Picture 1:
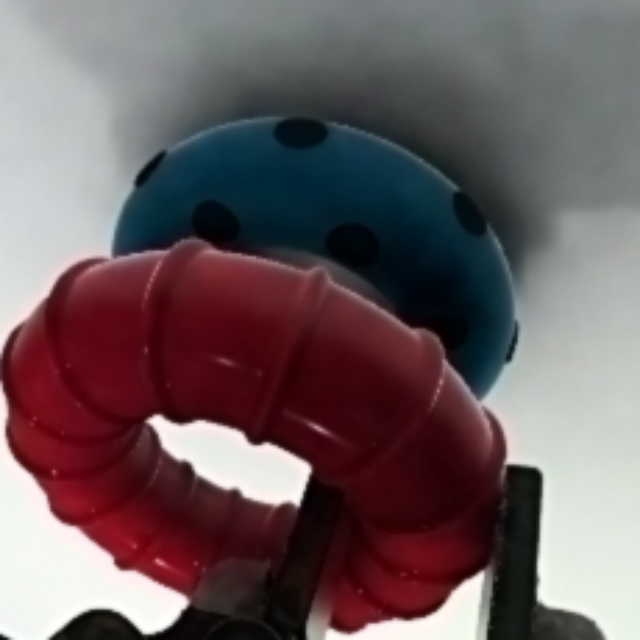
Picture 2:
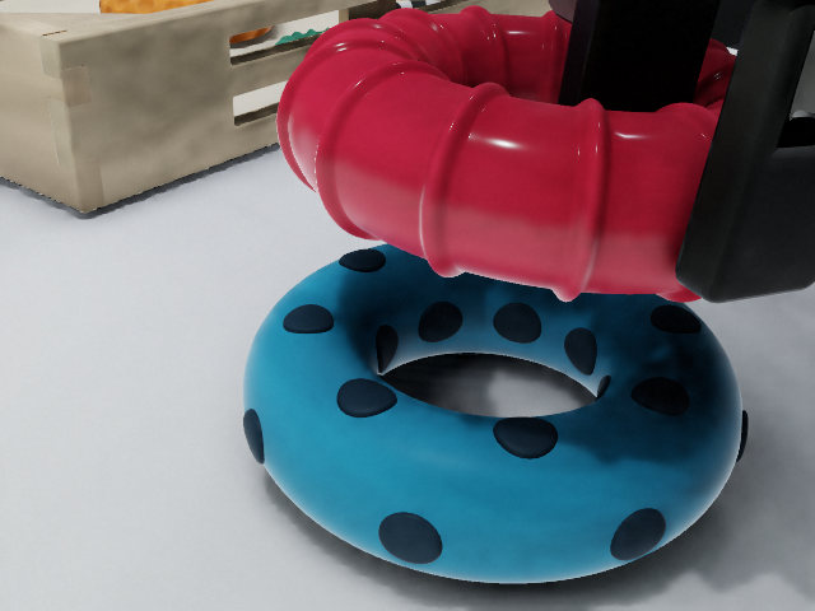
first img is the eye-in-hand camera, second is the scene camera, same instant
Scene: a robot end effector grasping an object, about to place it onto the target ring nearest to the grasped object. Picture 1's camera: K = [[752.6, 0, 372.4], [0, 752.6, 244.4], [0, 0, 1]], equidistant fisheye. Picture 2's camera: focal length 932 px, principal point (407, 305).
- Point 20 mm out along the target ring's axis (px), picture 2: (503, 220)
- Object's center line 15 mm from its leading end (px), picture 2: (557, 127)
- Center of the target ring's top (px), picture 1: (288, 352)
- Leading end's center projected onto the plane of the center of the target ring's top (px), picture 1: (295, 331)
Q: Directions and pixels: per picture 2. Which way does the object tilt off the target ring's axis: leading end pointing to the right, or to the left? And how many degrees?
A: Left, 3°
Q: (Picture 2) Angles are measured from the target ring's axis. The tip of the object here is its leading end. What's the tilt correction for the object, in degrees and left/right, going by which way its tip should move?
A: 3° right
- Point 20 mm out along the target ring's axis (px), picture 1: (263, 424)
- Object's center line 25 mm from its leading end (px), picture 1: (224, 517)
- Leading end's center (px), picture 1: (265, 412)
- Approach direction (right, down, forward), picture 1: [0.19, -0.64, 0.74]
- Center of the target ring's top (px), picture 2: (494, 315)
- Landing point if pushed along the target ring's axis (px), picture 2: (532, 312)
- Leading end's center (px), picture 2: (544, 207)
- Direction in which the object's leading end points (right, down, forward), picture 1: [0.20, -0.59, 0.78]
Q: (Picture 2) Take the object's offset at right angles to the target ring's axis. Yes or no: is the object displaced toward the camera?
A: No
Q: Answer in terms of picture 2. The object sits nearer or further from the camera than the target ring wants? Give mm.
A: Further, 2.8 mm.
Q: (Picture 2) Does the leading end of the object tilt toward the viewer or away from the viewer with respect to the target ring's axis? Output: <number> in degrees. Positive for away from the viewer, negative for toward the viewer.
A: -3
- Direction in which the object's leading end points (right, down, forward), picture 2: [-0.09, 0.88, 0.46]
